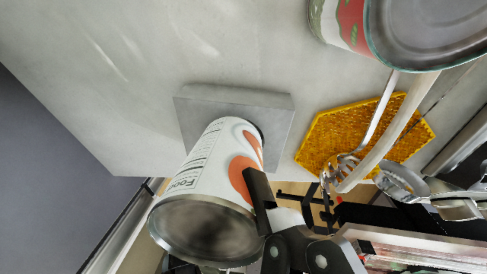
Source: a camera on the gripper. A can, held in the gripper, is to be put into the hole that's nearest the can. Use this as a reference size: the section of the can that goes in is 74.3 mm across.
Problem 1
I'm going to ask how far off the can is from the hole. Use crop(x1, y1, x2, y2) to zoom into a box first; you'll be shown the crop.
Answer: crop(140, 34, 380, 274)
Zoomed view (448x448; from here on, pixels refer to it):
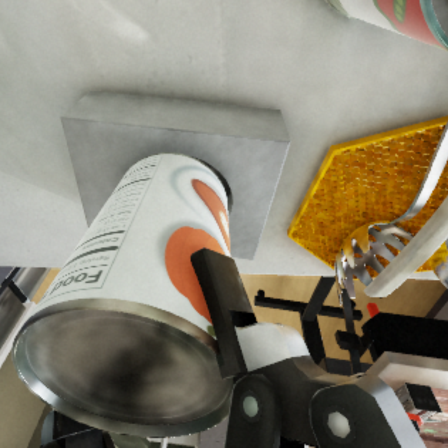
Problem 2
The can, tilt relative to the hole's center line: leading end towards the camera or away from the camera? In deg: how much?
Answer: away, 9.6°
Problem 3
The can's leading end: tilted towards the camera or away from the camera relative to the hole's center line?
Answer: away
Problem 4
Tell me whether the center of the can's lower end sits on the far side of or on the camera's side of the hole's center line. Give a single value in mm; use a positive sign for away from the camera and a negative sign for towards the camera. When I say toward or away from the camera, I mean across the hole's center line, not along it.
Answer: -9
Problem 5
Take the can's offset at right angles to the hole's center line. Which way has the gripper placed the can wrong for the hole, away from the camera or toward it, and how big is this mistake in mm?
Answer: Toward the camera, 9 mm.
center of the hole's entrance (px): [179, 201]
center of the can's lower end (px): [172, 203]
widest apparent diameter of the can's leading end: 109 px
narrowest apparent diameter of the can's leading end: 94 px
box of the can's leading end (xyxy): [119, 151, 226, 246]
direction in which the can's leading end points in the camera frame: [0.08, -0.48, 0.87]
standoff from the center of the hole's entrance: 15 mm
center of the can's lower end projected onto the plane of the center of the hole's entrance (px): [176, 190]
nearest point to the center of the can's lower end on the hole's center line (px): [176, 214]
